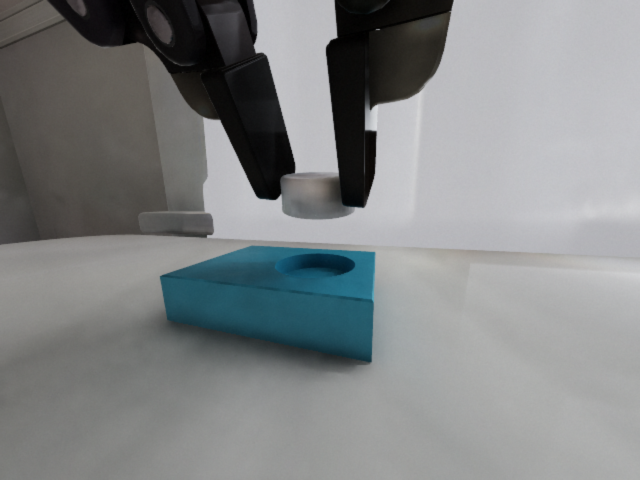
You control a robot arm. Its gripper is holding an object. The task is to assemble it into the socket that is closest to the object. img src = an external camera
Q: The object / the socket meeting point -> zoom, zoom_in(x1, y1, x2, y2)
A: zoom_in(250, 160, 420, 330)
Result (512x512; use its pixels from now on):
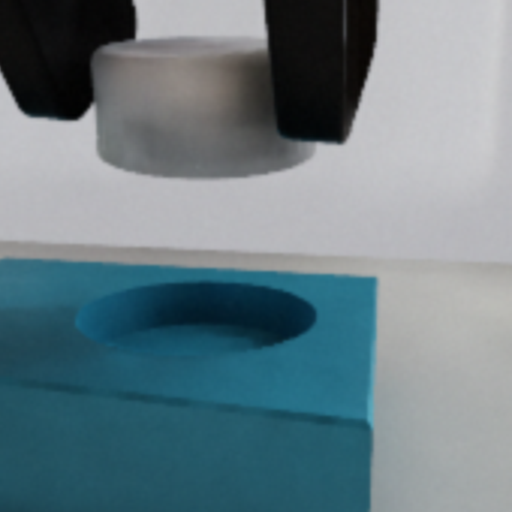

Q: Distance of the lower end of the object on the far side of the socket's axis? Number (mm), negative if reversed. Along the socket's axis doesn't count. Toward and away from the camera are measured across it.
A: -1.7

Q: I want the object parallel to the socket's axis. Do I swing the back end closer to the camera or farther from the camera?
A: farther

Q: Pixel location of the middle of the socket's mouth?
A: [196, 310]

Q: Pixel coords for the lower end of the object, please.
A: [206, 145]

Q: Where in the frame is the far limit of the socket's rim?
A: [197, 281]

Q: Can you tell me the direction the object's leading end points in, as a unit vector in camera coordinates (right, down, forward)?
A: [0.01, 0.91, 0.41]

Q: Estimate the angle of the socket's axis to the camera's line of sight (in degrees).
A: 73°

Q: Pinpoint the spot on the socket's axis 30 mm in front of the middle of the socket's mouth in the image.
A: [192, 89]

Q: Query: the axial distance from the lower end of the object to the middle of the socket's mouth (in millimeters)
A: 22.8 mm

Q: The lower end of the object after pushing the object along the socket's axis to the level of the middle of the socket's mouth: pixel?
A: [209, 314]
